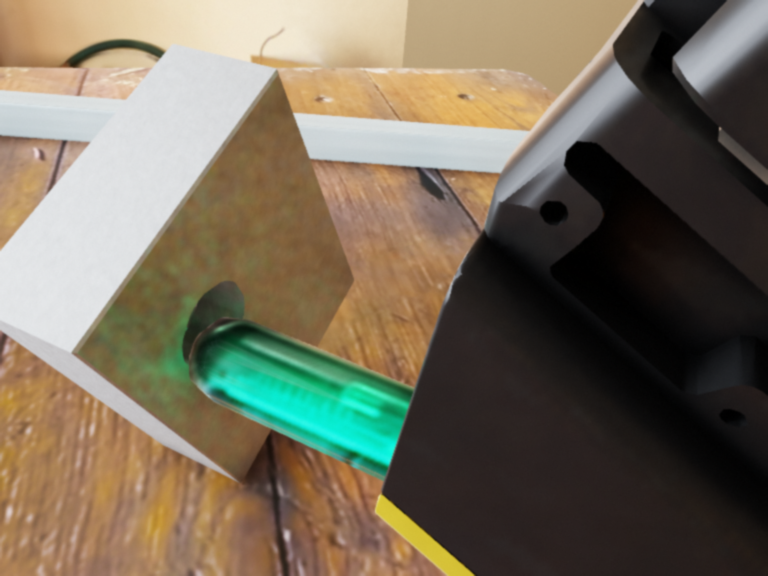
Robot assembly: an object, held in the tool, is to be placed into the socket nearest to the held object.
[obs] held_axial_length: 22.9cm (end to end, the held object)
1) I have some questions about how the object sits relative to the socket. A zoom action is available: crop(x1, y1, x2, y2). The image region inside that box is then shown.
crop(90, 210, 400, 520)
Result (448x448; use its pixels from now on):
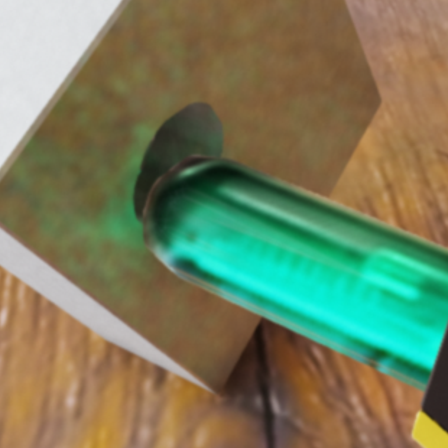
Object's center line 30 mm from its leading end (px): (337, 275)

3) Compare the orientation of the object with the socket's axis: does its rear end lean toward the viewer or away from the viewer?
Away

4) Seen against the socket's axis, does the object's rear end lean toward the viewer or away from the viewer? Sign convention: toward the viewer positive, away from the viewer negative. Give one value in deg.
-2
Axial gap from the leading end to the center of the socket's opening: 1 mm
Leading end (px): (162, 198)
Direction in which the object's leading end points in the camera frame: [-0.89, -0.33, 0.31]

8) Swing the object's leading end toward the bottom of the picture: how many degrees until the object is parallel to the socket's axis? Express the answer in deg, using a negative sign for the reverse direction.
1

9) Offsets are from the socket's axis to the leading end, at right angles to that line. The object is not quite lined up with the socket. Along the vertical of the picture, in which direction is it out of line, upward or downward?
Downward

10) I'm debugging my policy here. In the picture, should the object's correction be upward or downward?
Upward

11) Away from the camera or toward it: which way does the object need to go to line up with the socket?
away
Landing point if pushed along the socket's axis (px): (155, 195)
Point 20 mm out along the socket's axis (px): (291, 213)
